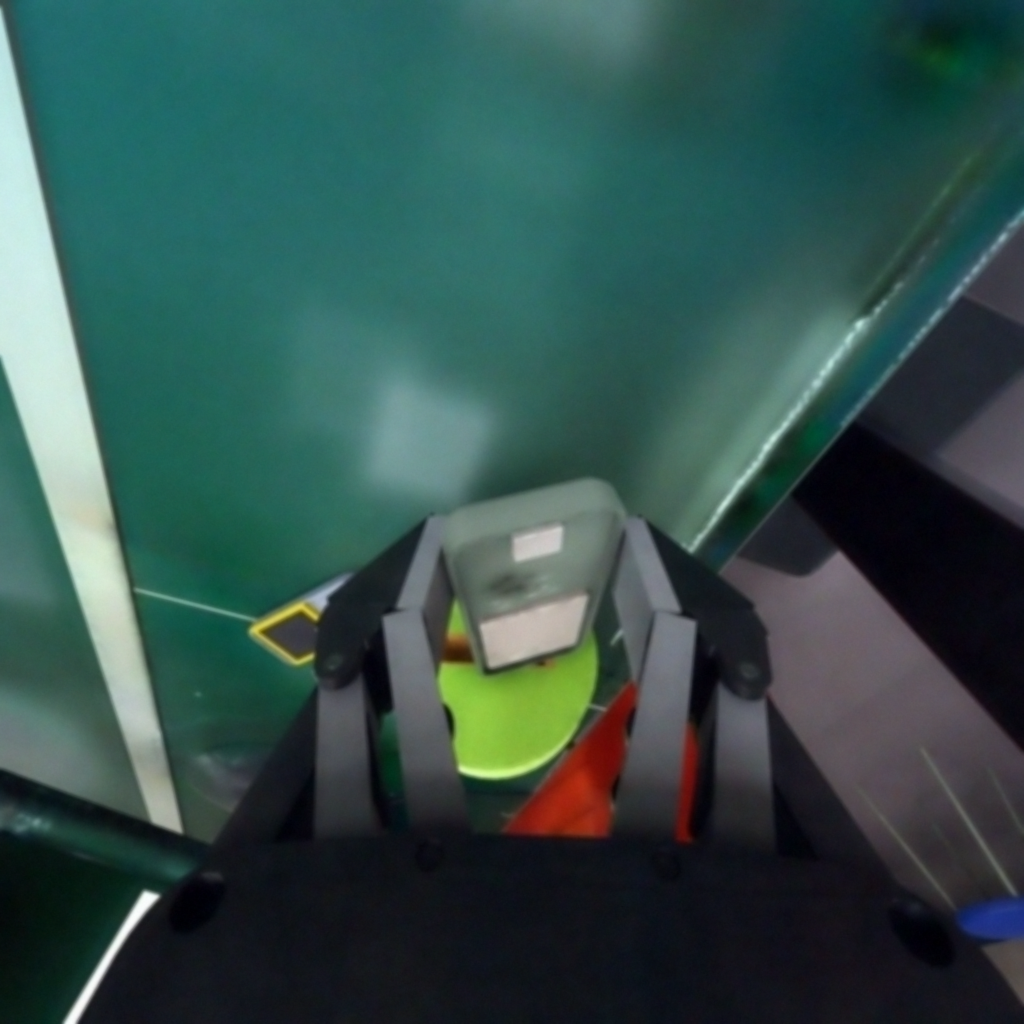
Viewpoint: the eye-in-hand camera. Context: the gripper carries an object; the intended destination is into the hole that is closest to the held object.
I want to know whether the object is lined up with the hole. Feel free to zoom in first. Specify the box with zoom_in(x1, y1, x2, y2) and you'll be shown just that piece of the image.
zoom_in(360, 460, 720, 820)
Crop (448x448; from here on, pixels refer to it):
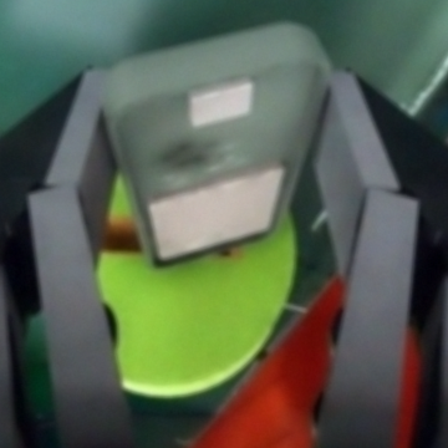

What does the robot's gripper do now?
Roll the object 18.2° clockwise, as seen from its back end. Shift the object 17 mm left and 4 mm to the far side. Then push it straight in.

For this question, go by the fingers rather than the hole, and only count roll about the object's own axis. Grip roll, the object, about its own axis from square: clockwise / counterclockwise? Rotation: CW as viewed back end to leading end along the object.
counterclockwise
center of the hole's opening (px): [165, 236]
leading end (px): [210, 240]
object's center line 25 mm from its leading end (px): [211, 215]
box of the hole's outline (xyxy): [97, 218, 231, 256]
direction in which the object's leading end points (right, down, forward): [0.02, 0.60, 0.80]
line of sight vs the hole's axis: 19.0°
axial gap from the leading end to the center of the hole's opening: 5 mm
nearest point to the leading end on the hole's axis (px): [164, 232]
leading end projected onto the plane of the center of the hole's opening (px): [210, 244]
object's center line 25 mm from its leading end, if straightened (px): [211, 216]
